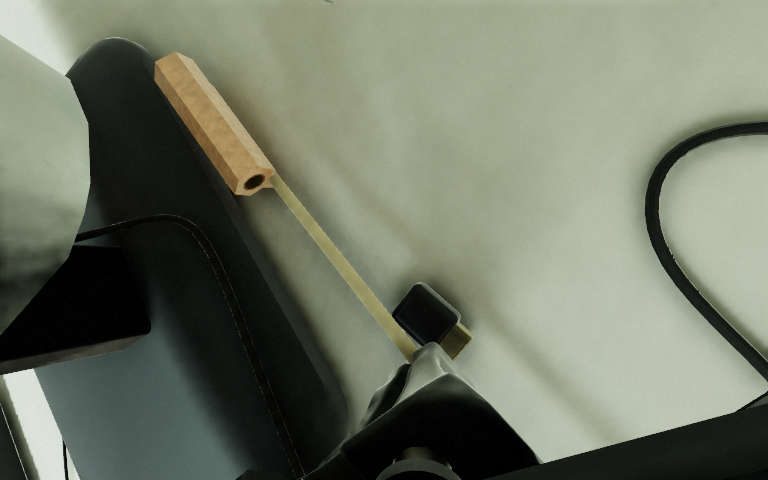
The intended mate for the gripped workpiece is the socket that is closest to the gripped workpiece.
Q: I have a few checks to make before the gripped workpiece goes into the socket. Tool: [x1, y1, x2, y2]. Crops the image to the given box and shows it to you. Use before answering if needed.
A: [220, 140, 330, 250]
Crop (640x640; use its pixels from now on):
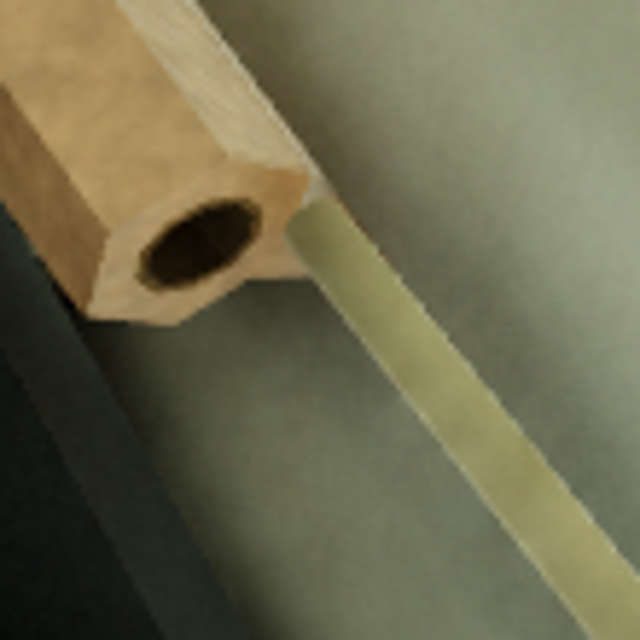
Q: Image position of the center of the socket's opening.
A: [200, 244]
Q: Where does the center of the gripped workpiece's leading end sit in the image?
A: [312, 223]
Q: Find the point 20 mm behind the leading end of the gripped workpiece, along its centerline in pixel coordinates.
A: [481, 438]
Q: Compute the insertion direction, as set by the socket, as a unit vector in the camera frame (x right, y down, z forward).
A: [-0.60, -0.77, 0.22]
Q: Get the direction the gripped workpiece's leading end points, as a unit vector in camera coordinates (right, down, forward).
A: [-0.62, -0.73, 0.31]
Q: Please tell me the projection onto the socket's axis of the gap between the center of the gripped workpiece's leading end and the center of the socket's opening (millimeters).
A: 0.7
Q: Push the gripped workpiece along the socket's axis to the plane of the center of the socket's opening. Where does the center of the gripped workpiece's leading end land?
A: [306, 214]
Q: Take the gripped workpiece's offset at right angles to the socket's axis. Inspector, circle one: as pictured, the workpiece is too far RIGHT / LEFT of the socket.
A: Right
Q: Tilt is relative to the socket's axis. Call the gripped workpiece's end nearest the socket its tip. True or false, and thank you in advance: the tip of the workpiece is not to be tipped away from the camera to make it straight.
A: True
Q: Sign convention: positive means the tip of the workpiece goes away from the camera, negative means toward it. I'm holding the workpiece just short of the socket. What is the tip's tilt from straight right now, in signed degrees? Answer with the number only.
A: 5.7
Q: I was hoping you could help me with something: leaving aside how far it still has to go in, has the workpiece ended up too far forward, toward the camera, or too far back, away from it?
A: back
